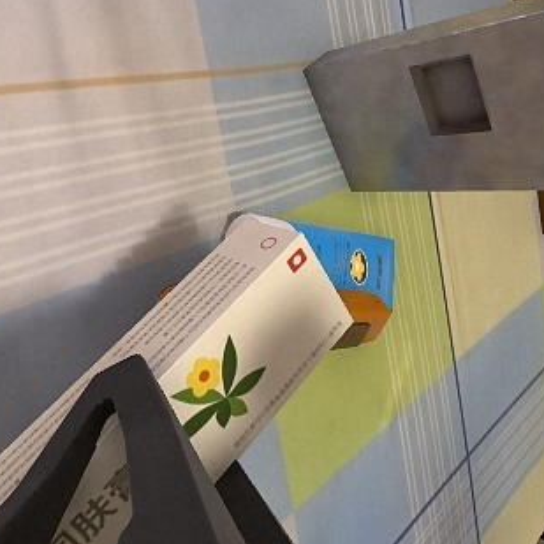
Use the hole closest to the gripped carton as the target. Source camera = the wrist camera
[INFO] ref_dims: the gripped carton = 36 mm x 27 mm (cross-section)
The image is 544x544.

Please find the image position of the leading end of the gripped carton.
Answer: (298, 268)

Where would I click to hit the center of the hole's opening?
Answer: (449, 98)

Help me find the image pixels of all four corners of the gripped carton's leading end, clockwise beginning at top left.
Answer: (246, 218), (302, 231), (354, 321), (295, 296)

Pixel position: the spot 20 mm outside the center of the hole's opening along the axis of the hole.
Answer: (430, 118)

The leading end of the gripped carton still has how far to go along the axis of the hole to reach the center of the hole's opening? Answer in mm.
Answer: 127 mm

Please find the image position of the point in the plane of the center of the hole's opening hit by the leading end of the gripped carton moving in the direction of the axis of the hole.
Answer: (458, 89)

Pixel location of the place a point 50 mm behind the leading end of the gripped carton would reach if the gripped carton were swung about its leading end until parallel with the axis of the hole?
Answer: (191, 388)

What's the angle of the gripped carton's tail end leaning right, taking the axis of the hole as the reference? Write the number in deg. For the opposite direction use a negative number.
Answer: -1.3

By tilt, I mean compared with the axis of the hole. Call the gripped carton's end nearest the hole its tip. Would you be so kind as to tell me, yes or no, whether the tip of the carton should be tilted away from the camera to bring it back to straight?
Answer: Yes

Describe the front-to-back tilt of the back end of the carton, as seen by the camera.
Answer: Leaning away from the camera

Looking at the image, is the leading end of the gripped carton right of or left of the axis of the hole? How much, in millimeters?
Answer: 0 mm

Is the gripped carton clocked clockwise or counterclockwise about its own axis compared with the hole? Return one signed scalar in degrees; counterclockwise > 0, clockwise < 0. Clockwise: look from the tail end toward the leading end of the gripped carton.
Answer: 0.1

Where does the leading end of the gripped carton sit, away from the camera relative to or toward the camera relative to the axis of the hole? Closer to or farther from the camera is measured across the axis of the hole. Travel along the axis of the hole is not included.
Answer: toward

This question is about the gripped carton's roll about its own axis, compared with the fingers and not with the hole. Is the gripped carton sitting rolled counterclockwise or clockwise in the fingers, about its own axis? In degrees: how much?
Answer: counterclockwise, 0.8 degrees

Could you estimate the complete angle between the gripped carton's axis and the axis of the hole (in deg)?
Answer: 11.8 degrees
